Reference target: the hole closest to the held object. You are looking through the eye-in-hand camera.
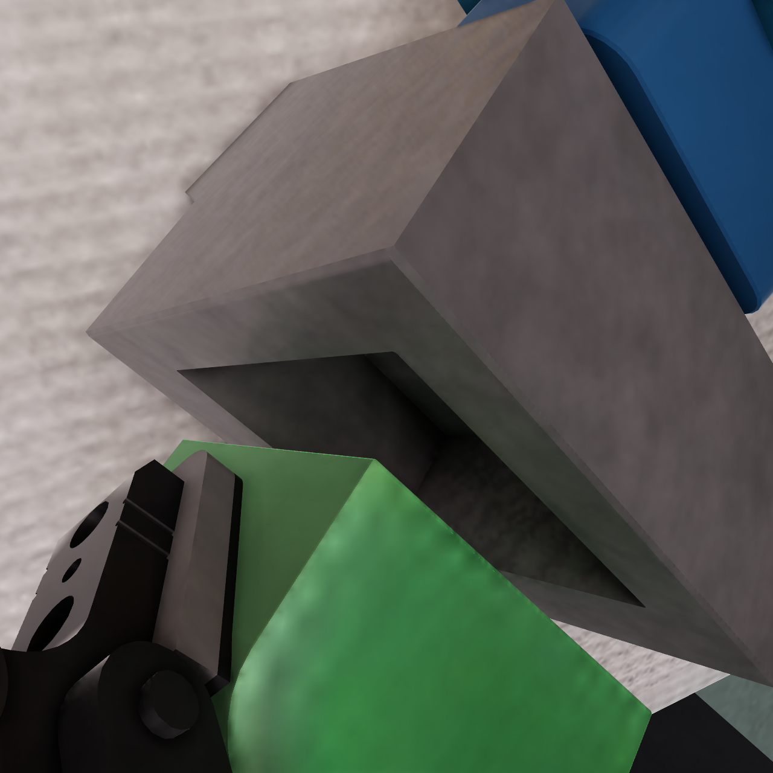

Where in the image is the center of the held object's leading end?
(391, 559)
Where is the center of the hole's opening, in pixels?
(391, 479)
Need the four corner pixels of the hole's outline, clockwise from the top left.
(175, 370), (394, 351), (647, 608), (389, 541)
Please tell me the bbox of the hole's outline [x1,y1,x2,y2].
[175, 351, 647, 608]
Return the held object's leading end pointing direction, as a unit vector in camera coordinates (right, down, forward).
[0.51, -0.77, 0.38]
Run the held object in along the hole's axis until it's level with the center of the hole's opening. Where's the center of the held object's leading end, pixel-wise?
(423, 498)
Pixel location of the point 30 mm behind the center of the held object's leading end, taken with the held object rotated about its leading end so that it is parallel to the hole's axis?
(296, 739)
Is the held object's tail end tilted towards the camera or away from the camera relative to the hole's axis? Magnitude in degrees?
0°
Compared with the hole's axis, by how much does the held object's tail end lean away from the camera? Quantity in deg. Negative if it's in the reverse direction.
0
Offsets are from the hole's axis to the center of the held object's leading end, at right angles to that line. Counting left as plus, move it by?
6.4 mm
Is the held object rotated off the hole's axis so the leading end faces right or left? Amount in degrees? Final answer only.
right, 3°
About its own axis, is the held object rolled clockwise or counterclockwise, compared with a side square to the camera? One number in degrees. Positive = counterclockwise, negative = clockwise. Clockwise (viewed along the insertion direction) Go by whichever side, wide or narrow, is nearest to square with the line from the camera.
-35
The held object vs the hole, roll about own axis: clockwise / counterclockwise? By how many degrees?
counterclockwise, 3°
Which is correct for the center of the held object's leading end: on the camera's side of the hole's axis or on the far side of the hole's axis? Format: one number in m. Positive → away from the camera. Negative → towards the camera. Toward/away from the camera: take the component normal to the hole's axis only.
0.0005
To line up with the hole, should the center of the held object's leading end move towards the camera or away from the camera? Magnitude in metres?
towards, 0.0005 m
